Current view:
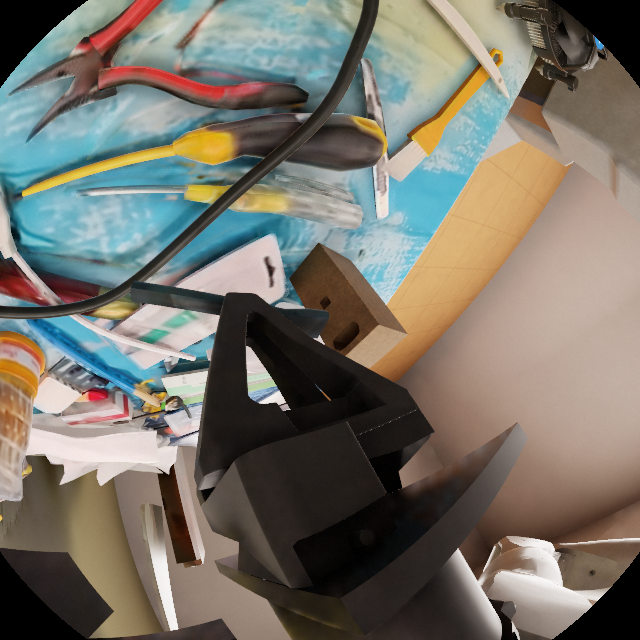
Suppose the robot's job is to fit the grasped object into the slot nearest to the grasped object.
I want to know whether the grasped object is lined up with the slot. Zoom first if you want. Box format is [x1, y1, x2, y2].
[280, 280, 400, 400]
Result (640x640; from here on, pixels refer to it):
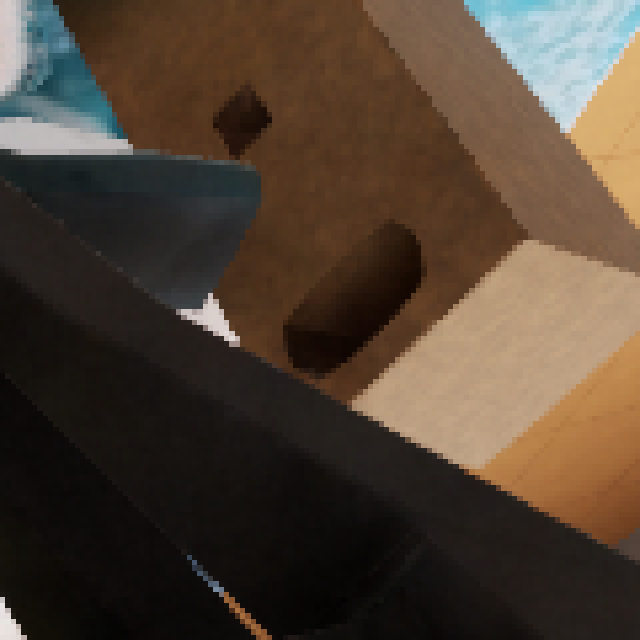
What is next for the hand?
Swing the grasped object's rear end 4° up in the image and 19° towards the camera, pivoting on its leading end. Move the grasped object 3.2 mm down in the image and 2.4 mm away from the camera. Then slide it straight in.
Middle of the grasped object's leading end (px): (225, 240)
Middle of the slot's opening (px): (352, 302)
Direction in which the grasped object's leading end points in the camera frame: [0.87, 0.15, 0.47]
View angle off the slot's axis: 37°
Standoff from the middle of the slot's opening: 24.5 mm
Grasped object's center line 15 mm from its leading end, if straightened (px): (111, 212)
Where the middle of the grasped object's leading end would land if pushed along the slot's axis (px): (376, 277)
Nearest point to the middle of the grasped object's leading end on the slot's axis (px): (200, 269)
